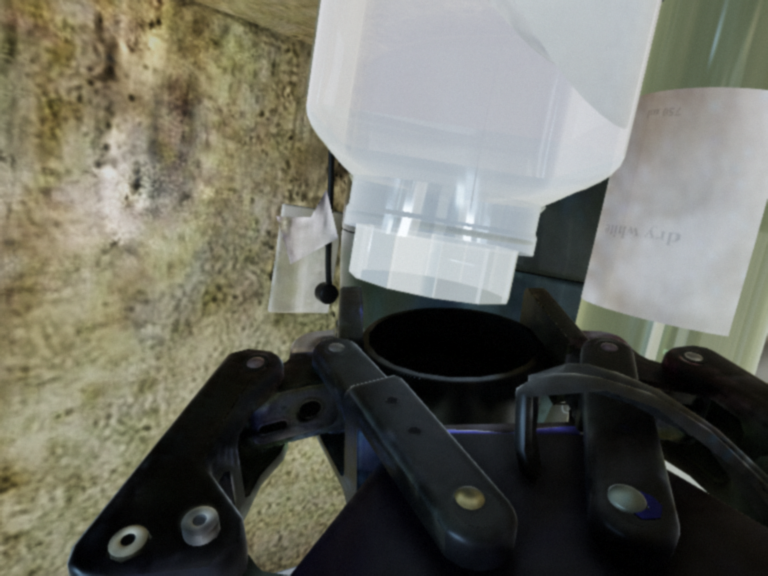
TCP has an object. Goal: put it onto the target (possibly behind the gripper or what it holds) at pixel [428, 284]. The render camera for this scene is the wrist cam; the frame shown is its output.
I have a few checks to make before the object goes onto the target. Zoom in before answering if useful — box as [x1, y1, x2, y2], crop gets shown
[290, 110, 740, 560]
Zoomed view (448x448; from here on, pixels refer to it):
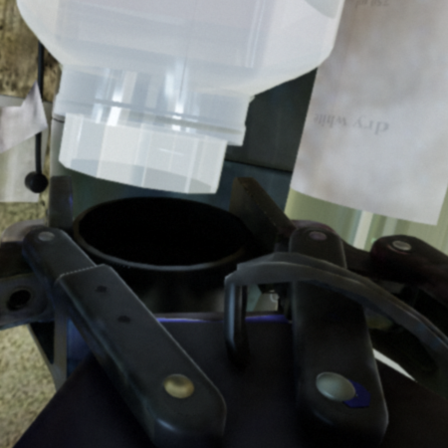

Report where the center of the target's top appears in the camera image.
(138, 174)

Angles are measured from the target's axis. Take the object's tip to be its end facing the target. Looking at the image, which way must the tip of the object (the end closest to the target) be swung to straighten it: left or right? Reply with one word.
right

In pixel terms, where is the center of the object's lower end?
(160, 227)

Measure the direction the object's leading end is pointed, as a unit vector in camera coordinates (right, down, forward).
[0.00, -0.95, -0.31]

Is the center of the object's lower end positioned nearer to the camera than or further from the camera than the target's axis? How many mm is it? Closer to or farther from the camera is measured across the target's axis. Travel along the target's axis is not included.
Unclear from this view: somewhere between 7.0 mm nearer and 3.0 mm further. A closer look or another angle would help.

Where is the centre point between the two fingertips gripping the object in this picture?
(149, 196)

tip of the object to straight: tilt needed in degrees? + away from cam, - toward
+10°

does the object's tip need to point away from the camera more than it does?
yes

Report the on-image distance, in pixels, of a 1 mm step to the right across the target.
3.3

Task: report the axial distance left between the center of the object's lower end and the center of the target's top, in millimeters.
14.7

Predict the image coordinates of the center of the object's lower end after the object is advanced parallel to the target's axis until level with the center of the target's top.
(169, 180)

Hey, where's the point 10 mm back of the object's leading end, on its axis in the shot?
(159, 256)

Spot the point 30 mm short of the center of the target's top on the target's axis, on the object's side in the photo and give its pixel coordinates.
(120, 267)

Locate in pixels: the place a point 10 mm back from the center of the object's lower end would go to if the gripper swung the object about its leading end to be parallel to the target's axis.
(154, 258)
